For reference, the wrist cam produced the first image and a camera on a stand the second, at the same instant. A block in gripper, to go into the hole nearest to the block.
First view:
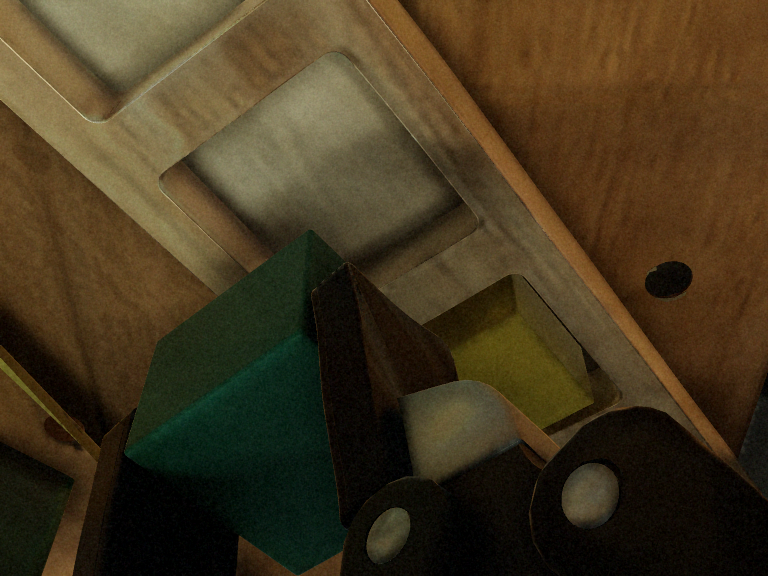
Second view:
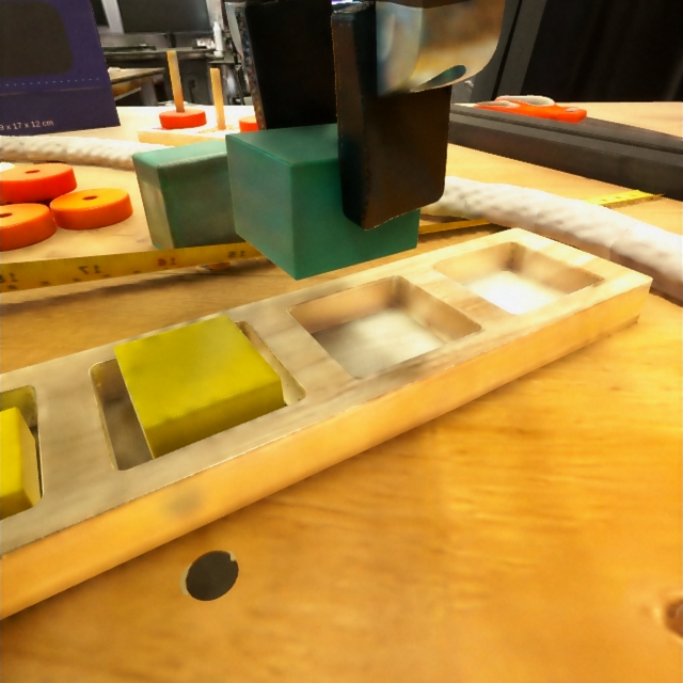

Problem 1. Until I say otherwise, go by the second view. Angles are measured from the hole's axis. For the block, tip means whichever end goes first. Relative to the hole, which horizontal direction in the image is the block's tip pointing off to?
Left

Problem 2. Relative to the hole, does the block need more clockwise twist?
Yes.

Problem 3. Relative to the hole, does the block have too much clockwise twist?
No.

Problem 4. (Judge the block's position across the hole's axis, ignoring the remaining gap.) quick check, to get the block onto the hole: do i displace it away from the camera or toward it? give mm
toward the camera, 3 mm

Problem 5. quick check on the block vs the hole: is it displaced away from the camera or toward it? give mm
away from the camera, 3 mm

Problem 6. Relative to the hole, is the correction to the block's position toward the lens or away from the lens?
Toward the lens

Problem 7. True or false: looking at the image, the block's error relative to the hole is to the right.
False

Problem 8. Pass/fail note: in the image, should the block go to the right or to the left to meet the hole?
To the right
